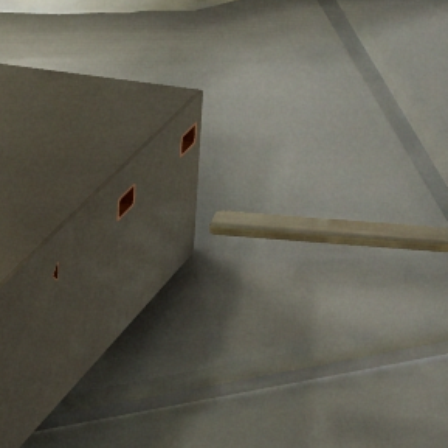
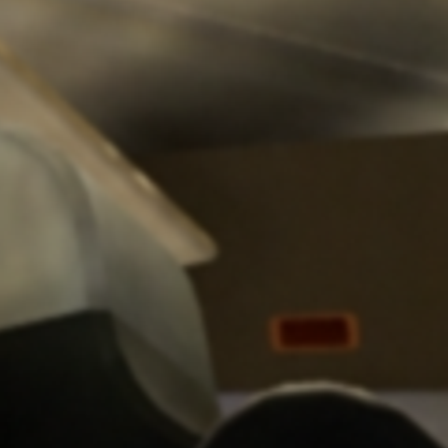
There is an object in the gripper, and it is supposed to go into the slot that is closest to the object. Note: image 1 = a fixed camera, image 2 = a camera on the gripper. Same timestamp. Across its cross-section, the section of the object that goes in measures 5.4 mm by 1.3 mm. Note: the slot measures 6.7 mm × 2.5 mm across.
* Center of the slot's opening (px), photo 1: (126, 202)
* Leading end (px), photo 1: (213, 222)
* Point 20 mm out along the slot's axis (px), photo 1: (275, 223)
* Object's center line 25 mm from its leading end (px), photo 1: (401, 235)
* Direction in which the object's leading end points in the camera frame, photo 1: [-0.96, -0.06, 0.28]
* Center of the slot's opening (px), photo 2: (313, 332)
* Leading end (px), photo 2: (193, 256)
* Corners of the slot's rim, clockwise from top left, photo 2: (278, 319), (347, 317), (350, 345), (280, 347)
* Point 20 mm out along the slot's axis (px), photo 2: (255, 256)
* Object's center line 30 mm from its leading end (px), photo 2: (70, 148)
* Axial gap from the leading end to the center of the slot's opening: 10 mm
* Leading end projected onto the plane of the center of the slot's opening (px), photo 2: (222, 291)
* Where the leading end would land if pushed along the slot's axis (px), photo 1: (143, 212)

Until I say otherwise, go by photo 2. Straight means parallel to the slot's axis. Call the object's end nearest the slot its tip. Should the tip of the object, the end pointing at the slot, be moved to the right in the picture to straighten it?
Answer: No

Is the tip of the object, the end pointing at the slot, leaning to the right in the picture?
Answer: Yes

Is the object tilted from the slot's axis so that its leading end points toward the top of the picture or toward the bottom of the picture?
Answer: Up

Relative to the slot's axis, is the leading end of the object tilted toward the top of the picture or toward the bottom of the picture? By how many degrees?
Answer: Up, 3°

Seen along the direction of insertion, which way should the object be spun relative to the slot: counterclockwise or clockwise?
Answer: It should be spun clockwise.

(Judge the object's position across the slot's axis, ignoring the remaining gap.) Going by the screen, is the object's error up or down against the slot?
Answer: The error is up on the screen.

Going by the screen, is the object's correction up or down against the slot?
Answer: The correction is down on the screen.

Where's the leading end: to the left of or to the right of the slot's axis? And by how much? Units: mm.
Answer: Left, 8 mm

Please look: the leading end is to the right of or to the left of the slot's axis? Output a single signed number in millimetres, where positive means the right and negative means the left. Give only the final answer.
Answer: -8

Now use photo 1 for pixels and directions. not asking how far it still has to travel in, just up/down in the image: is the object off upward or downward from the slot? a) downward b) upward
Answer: a

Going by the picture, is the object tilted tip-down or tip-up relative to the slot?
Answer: tip-down

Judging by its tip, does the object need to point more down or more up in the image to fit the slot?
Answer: up

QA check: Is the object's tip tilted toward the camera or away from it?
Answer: The tip is tilted 2° toward the camera.
